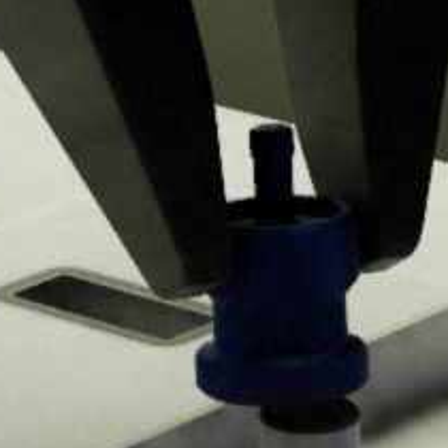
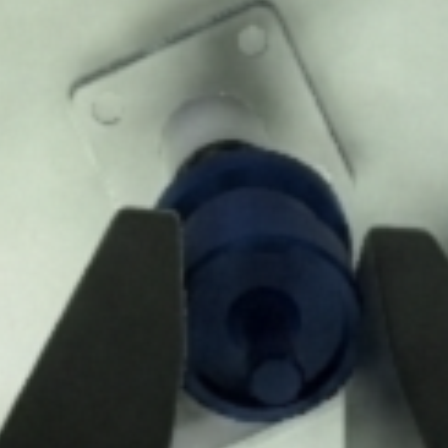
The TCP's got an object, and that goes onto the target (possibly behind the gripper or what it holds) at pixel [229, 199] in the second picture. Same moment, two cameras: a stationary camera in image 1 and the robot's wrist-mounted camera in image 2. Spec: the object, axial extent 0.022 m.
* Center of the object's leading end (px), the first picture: (283, 384)
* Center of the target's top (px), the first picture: (309, 409)
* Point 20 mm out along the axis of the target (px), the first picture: (309, 179)
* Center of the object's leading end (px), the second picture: (246, 241)
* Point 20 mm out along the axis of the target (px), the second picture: (255, 286)
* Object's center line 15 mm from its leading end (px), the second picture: (266, 333)
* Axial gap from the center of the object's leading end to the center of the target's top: 1 mm
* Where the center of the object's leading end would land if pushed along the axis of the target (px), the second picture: (245, 235)
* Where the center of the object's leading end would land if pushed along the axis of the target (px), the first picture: (283, 400)

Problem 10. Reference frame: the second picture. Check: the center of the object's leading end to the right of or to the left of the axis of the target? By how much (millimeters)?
0 mm

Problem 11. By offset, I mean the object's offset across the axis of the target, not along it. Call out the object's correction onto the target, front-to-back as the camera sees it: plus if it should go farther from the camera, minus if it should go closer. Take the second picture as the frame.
-3 mm

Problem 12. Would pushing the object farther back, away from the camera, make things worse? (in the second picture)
Yes

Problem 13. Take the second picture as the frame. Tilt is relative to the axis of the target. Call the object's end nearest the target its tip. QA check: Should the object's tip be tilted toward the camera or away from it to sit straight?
The tip should be tilted 6° away from the camera.

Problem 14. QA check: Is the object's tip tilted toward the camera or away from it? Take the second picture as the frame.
The tip is tilted 6° toward the camera.

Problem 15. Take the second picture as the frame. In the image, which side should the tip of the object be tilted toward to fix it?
Left

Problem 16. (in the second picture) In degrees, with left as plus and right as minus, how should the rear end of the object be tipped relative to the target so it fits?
-2°

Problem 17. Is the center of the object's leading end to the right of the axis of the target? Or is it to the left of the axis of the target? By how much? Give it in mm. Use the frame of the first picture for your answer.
2 mm left

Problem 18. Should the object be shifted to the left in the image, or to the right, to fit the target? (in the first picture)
It should be shifted to the right.
